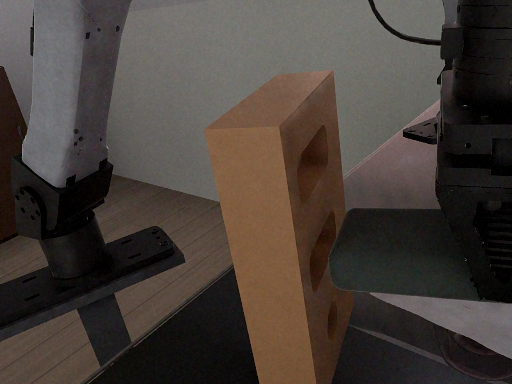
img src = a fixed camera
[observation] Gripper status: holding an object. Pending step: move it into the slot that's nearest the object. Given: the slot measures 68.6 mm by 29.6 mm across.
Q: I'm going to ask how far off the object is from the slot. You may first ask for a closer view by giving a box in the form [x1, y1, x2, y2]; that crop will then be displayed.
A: [222, 94, 512, 384]
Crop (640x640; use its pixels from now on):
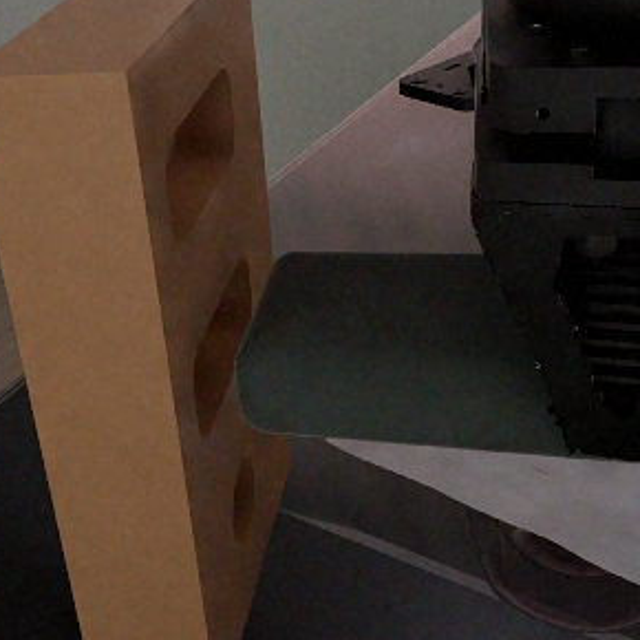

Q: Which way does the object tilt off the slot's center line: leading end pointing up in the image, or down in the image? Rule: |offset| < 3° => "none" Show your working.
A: Leading end at x=254, y=334
50 mm back along its center line: x=434, y=342
If it were straight, that would be at x=434, y=347
The difference has a component of 4.3 px up in the image
At about 3.66 px/mm, that's 4.3 / 3.66 = 1.2 mm
Its back end leans asin(1.2 / 50) = 1° that way, so its leading end points down in the image
Answer: none

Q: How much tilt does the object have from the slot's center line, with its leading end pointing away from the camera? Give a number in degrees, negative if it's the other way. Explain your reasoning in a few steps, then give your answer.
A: If it were straight, the object would be seen about 77° from end-on
It's seen about 77° from end-on
Its back end leans 77 - 77 = 0°
Answer: 0

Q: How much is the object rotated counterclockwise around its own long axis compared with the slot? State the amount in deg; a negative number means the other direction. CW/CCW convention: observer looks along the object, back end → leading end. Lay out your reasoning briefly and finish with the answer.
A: Across its leading end, its midline runs from x=251, y=305 to x=258, y=362
Matched to the slot, that would run from x=250, y=306 to x=258, y=362
So it's rolled about 1° clockwise
Answer: -1

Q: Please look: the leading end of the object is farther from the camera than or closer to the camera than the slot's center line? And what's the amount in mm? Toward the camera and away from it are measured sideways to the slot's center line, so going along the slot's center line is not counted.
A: Can't tell exactly from this view: somewhere between 9.0 mm closer and 3.0 mm farther. A closer look or another angle would help.
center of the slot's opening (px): x=225, y=340
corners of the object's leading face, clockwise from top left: x=270, y=258, x=276, y=312, x=236, y=422, x=228, y=361
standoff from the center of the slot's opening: 9.9 mm
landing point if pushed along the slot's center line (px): x=221, y=332
